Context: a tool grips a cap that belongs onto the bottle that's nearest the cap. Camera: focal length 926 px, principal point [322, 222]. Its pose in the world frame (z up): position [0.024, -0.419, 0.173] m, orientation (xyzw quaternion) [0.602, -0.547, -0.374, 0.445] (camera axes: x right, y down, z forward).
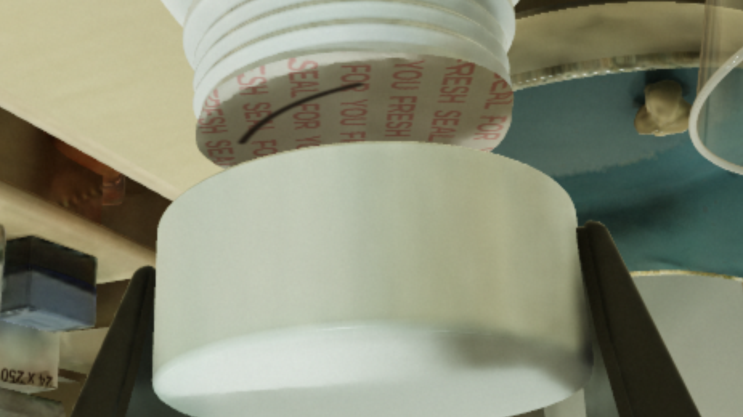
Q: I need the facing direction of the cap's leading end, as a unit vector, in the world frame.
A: [-0.08, -0.02, -1.00]

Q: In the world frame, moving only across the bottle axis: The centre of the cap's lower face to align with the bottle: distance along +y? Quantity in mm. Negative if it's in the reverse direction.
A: 0.0

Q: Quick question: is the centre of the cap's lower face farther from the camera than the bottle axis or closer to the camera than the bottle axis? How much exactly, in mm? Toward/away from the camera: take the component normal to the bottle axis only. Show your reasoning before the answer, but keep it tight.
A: Leading end at [365, 238], bottle at [356, 135]
Gap along the axis ≈ 13.0 mm
Pushed straight on, it lands at [359, 128]
Its miss has a component of 6.1 px closer to the camera
Scale that way ≈ 3.64 px/mm
Offset = 6.1 / 3.64 = 1.7 mm
Answer: 1.7 mm closer

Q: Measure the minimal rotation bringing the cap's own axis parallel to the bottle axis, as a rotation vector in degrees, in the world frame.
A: [1, -5, 0]

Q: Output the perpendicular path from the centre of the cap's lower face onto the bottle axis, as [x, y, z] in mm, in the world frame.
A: [-1.7, 0.0, 0.0]

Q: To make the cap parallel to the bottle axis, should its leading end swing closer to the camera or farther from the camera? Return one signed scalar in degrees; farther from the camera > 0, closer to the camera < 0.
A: -5

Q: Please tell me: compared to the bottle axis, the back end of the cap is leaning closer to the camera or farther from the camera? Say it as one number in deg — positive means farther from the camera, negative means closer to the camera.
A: -5

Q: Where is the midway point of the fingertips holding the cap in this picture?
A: [376, 279]

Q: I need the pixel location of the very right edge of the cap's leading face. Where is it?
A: [571, 228]

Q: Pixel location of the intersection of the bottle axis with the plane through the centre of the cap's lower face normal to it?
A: [362, 242]
